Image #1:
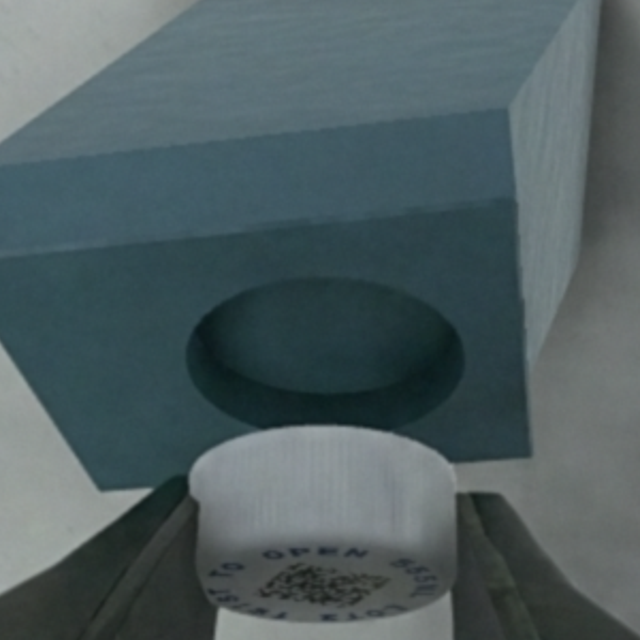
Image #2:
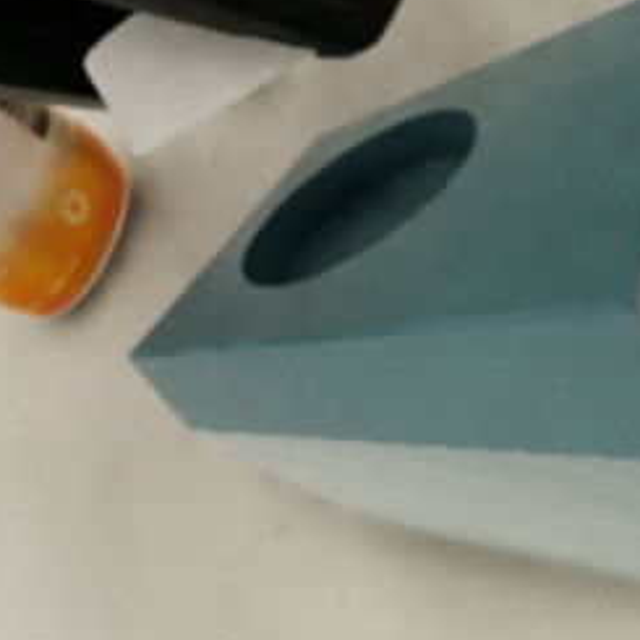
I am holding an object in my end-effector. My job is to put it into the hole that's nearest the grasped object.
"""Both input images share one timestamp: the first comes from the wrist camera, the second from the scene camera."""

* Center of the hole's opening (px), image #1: (325, 365)
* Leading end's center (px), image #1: (322, 482)
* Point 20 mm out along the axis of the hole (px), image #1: (323, 506)
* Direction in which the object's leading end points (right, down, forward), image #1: [-0.01, -0.90, 0.43]
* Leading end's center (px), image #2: (245, 88)
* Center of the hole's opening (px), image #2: (351, 192)
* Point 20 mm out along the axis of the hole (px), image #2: (259, 64)
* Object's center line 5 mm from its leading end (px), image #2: (223, 52)
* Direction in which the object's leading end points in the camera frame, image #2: [0.51, 0.85, 0.14]
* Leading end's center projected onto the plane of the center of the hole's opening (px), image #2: (335, 211)
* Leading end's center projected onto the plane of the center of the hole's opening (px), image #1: (324, 347)
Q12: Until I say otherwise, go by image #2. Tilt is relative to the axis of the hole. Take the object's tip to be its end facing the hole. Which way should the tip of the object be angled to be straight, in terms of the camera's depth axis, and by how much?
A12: Away from the camera, 4°
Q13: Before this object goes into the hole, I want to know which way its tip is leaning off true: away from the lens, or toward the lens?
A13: Toward the lens
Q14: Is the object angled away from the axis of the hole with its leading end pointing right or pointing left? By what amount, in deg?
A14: 5 degrees left
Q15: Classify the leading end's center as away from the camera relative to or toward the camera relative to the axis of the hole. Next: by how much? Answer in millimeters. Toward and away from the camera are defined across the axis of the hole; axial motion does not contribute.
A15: 2 mm toward
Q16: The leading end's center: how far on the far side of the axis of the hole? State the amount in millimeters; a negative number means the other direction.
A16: -2
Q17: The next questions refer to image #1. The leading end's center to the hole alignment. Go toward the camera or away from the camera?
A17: Away
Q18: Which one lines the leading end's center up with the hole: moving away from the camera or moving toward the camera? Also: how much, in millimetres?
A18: 4 mm away
